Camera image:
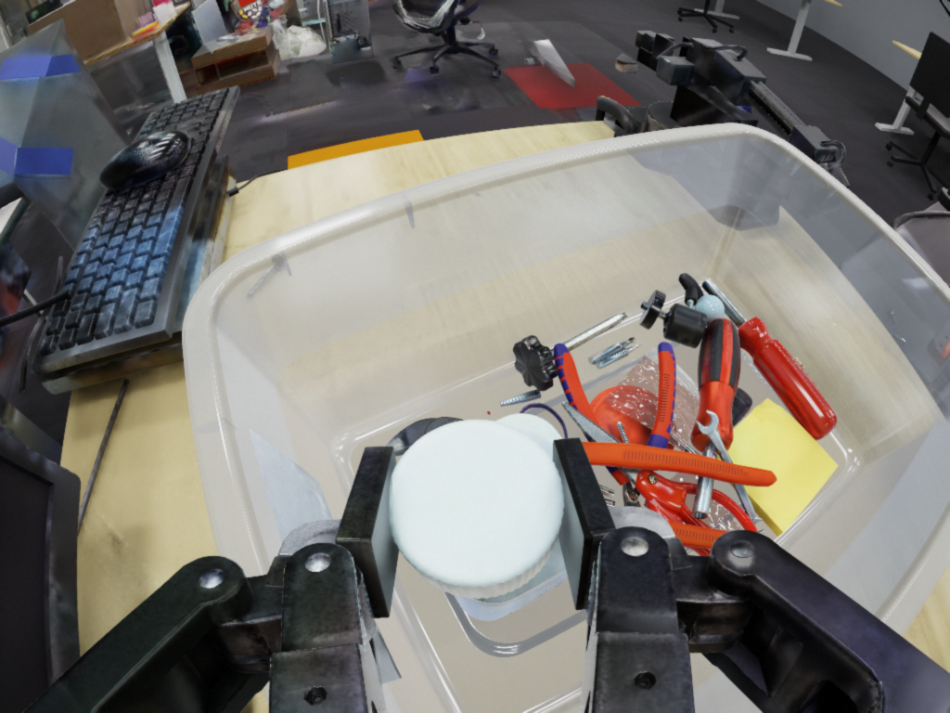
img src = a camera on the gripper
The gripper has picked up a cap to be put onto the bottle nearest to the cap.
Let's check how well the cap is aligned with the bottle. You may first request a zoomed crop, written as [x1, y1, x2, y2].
[340, 350, 650, 660]
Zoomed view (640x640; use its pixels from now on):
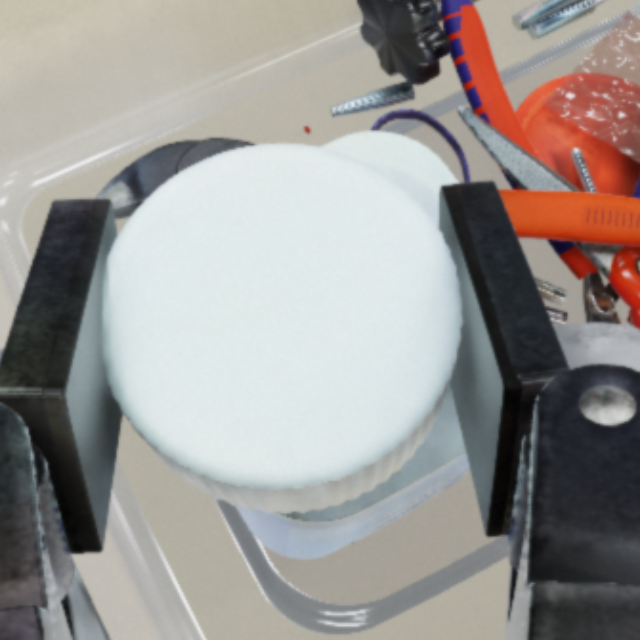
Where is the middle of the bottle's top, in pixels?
[362, 251]
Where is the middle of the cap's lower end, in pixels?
[286, 354]
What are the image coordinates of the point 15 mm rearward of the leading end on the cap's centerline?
[279, 319]
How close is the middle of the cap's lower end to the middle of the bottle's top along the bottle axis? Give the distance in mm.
7.0 mm
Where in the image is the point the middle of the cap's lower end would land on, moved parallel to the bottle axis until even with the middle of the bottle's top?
[286, 368]
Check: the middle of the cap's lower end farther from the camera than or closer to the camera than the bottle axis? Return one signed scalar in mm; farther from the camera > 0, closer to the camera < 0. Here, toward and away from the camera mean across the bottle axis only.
-18.1
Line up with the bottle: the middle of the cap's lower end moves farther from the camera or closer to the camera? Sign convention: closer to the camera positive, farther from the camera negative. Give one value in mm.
-18.1
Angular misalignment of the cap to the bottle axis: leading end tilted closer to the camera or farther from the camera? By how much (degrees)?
1 deg farther
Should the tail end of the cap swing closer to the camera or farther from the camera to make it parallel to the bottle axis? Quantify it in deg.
1 deg farther
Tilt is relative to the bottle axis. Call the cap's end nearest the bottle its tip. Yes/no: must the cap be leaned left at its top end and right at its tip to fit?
no
